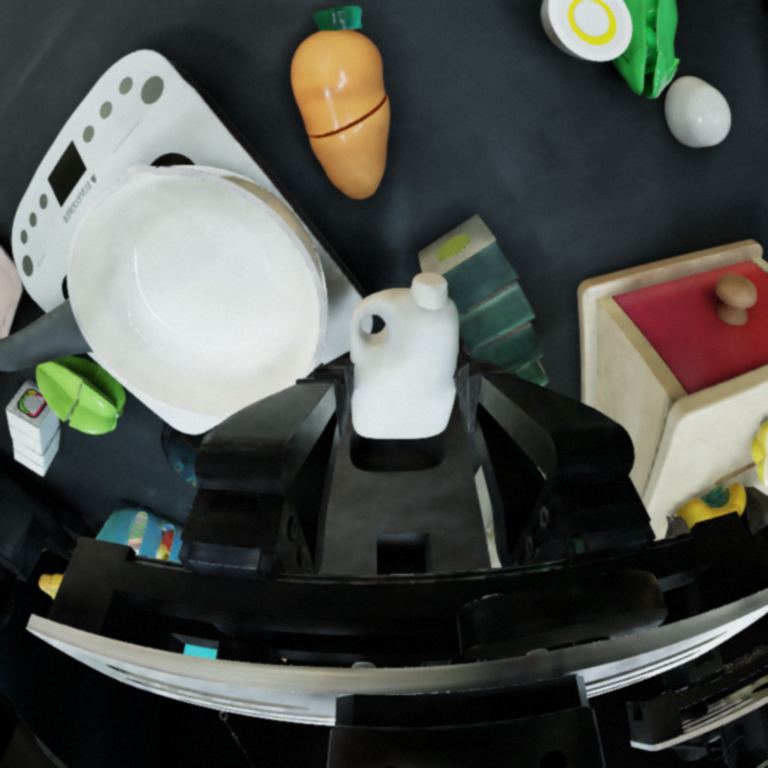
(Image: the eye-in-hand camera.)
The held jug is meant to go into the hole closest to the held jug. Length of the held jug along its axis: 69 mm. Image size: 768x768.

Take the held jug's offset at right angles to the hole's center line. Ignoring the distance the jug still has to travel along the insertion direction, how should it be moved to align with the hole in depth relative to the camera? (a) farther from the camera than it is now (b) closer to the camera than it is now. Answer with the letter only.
b
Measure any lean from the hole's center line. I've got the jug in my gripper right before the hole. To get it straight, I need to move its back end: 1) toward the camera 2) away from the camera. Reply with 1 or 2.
2
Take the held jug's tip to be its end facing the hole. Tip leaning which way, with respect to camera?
Away from the camera.
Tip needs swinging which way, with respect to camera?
Toward the camera.
